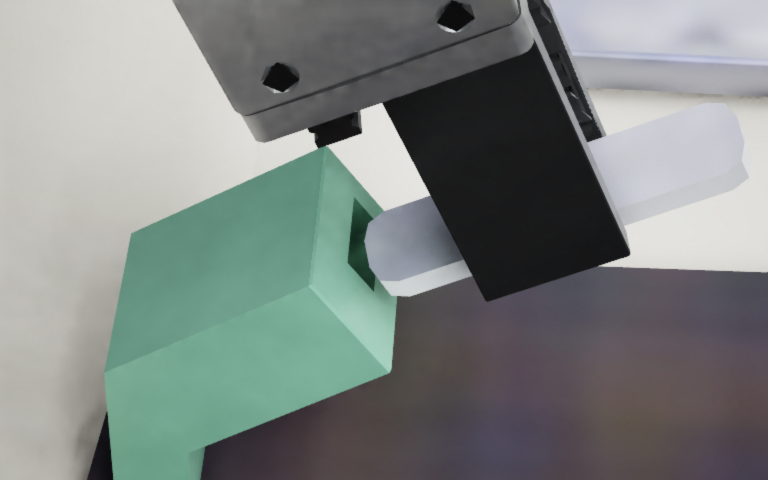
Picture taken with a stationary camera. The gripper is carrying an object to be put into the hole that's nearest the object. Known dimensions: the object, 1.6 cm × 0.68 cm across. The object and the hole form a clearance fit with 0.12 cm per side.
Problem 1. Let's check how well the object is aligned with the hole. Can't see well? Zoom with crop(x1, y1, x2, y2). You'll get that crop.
crop(250, 140, 470, 360)
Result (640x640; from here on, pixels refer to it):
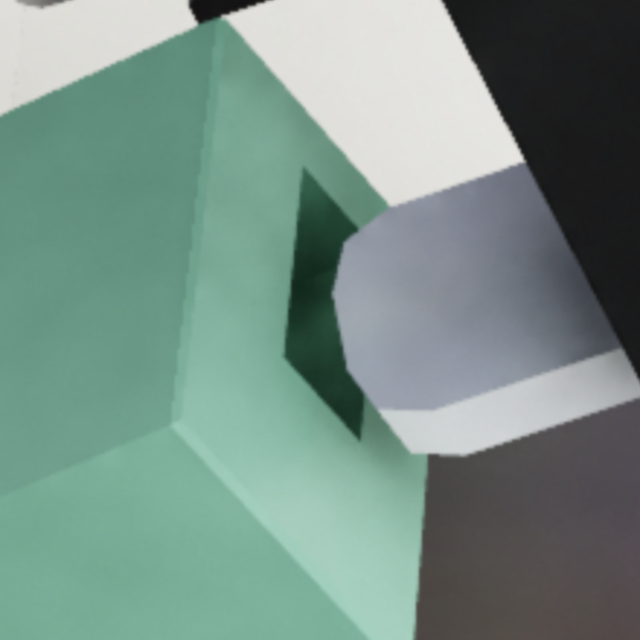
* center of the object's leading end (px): (357, 354)
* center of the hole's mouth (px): (331, 302)
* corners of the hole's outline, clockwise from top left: (302, 165), (377, 250), (360, 442), (283, 357)
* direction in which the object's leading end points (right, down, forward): [-0.93, 0.31, 0.21]
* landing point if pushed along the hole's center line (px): (322, 368)
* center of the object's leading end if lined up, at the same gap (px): (366, 287)
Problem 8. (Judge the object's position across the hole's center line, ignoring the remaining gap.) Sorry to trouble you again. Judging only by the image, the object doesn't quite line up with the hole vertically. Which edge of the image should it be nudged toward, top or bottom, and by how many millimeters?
Top, 4 mm
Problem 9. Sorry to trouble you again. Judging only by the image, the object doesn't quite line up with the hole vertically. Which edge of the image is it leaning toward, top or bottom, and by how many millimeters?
Bottom, 4 mm
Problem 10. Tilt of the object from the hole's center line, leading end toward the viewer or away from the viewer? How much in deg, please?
13 degrees toward
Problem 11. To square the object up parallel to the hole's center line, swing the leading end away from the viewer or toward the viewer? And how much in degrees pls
13 degrees away
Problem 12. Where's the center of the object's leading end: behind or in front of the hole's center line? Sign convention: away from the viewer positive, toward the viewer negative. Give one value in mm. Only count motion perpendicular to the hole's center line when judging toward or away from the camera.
-5
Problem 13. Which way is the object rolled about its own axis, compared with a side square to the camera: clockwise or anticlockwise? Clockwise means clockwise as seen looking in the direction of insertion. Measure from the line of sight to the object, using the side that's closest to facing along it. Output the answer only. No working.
clockwise
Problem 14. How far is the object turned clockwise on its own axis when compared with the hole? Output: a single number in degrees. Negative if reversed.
-19
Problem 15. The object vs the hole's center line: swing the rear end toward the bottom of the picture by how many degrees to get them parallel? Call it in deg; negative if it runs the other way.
-4
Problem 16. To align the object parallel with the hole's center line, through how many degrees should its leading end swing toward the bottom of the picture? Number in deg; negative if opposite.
4
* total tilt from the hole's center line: 13 degrees
